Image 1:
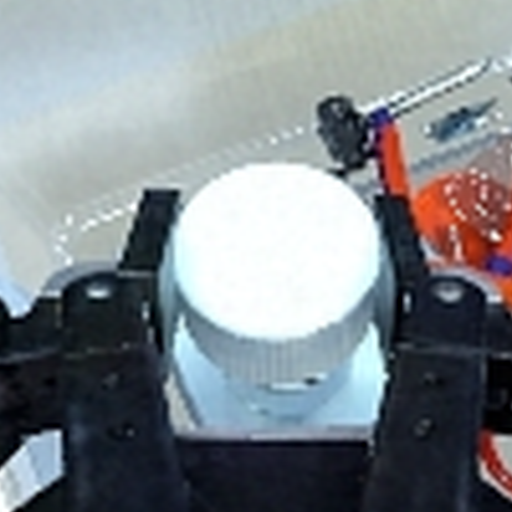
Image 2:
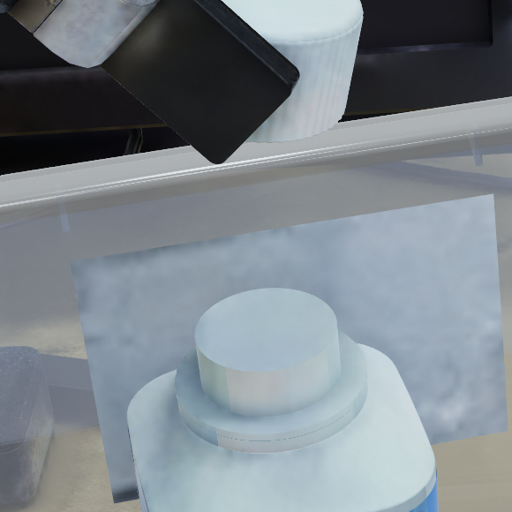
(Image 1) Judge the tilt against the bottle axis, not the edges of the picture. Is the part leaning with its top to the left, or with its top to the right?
Top to the left
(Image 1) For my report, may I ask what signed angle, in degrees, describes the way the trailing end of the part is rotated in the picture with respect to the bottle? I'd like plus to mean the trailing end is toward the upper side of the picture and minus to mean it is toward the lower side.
+13.7°
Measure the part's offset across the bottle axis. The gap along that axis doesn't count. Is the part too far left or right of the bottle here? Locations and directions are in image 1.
left
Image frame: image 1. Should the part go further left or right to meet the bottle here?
right
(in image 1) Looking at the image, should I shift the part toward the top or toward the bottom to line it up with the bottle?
Shift it toward the top of the image.
